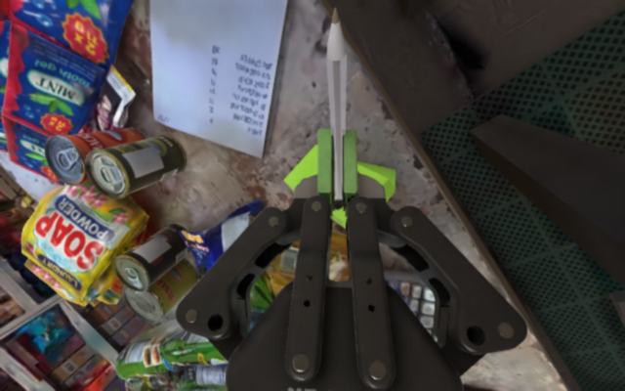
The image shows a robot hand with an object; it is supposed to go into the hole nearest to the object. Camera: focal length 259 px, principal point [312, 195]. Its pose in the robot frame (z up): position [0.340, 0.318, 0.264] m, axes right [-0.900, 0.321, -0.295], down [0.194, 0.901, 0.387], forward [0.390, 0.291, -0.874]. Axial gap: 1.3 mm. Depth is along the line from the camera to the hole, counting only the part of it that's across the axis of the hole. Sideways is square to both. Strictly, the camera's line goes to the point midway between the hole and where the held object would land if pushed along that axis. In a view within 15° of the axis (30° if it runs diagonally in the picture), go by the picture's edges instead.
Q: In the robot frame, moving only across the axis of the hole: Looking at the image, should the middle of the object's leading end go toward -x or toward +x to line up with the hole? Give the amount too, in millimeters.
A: +x, 1.9 mm
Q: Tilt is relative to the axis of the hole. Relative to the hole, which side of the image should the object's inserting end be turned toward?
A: Right
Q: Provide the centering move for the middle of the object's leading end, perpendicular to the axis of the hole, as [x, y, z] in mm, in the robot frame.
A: [1.9, 3.5, 5.1]
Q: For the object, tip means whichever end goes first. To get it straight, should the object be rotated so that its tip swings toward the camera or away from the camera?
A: Toward the camera
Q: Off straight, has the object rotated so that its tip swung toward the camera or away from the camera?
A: Away from the camera
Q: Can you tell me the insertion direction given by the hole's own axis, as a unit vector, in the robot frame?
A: [0.00, 0.82, -0.57]
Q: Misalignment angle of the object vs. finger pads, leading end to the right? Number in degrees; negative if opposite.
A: 1
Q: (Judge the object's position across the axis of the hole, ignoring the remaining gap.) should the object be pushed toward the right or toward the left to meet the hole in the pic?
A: toward the left
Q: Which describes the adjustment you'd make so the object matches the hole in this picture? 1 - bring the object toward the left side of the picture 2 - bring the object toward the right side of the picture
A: 1
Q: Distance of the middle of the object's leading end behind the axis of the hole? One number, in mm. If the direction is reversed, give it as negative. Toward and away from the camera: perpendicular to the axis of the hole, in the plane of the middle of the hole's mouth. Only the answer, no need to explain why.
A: 4.5
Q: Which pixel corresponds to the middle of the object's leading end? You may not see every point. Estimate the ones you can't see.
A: [339, 196]
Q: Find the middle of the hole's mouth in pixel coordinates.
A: [338, 204]
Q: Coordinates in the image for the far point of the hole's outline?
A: [335, 200]
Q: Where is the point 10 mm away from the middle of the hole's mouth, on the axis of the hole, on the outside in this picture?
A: [333, 197]
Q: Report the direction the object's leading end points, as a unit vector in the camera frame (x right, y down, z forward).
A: [0.11, 0.40, 0.91]
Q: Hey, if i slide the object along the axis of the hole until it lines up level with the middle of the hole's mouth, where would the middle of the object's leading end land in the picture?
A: [340, 197]
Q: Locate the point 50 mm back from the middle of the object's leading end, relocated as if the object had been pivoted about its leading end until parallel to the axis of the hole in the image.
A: [312, 156]
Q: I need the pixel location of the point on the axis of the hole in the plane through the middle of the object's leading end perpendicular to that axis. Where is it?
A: [337, 203]
